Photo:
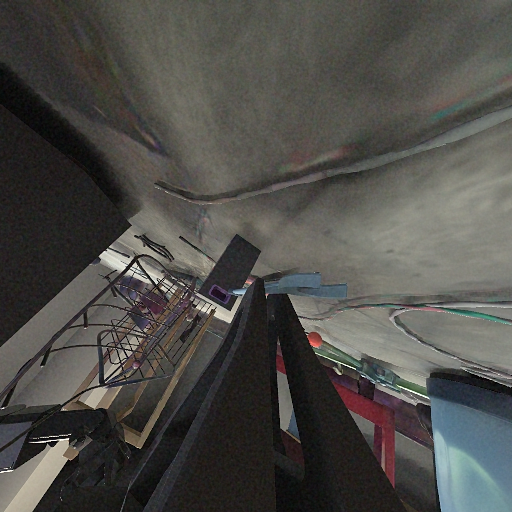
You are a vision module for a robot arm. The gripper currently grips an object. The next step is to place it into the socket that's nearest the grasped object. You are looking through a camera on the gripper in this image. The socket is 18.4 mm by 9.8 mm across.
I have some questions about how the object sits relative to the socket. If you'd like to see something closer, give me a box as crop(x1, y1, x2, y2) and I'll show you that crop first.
crop(160, 260, 260, 360)
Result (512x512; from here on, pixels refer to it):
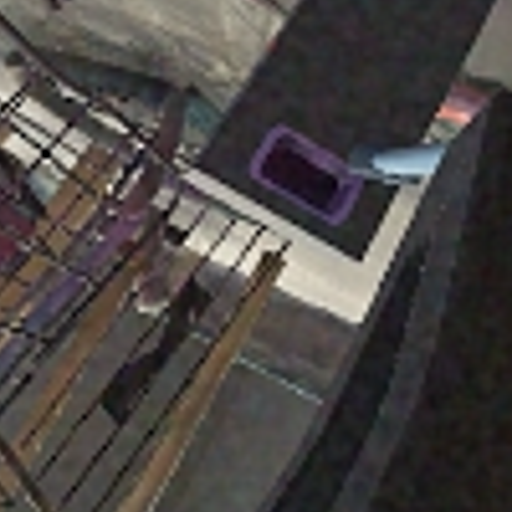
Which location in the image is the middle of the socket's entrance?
(308, 174)
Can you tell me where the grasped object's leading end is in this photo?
(378, 165)
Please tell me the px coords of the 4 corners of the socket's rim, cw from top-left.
(282, 130), (358, 176), (334, 219), (255, 173)
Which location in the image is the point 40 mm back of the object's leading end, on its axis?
(437, 160)
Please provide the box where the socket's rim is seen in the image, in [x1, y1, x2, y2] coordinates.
[255, 130, 358, 219]
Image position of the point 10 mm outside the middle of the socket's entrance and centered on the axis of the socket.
(320, 170)
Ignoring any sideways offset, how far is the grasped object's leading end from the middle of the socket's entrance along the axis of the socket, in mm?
Hard to tell from nearly end-on: roughly 12 to 30 mm. A look from the side would help.
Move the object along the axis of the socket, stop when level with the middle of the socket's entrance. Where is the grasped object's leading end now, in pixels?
(356, 172)
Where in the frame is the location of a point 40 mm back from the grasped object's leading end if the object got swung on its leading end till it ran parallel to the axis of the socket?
(461, 142)
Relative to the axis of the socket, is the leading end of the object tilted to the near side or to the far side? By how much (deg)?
far side, 6°
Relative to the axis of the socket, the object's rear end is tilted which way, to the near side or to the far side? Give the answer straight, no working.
near side
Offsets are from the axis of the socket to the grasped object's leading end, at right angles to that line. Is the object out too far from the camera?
Yes
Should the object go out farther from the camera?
No
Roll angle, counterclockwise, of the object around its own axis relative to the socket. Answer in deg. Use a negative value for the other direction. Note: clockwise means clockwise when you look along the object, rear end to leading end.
16
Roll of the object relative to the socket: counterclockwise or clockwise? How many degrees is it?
counterclockwise, 16°
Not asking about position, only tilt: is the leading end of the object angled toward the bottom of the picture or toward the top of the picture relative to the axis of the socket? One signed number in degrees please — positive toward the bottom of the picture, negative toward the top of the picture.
-2
